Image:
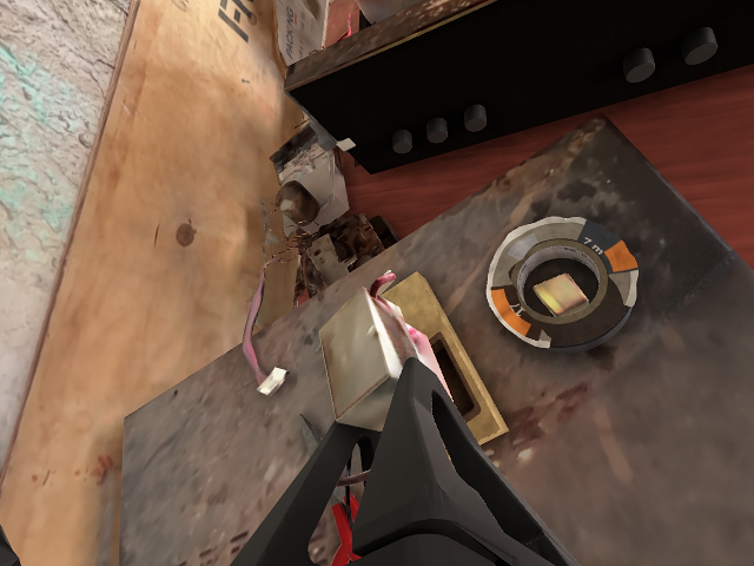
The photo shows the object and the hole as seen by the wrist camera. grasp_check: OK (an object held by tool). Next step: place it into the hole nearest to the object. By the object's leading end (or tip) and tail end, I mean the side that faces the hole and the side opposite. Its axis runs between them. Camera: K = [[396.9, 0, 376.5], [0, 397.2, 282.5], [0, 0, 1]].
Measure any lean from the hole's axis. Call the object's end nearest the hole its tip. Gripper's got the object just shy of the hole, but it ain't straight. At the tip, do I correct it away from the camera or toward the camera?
Away
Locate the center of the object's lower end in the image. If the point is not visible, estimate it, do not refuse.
(422, 381)
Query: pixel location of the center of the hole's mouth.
(438, 385)
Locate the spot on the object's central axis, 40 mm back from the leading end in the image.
(363, 360)
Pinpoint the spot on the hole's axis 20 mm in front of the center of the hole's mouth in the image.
(422, 380)
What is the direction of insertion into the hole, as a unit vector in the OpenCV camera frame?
[0.48, 0.31, 0.82]
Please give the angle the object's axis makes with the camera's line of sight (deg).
36°
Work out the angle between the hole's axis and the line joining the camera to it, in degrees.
21°
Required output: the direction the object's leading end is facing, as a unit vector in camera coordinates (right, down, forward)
[0.64, 0.37, 0.67]
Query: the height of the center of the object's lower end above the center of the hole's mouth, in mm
19 mm
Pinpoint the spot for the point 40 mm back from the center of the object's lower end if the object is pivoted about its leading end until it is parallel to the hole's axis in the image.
(380, 369)
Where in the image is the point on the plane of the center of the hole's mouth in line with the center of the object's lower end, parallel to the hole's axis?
(437, 385)
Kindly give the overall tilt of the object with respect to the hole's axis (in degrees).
13°
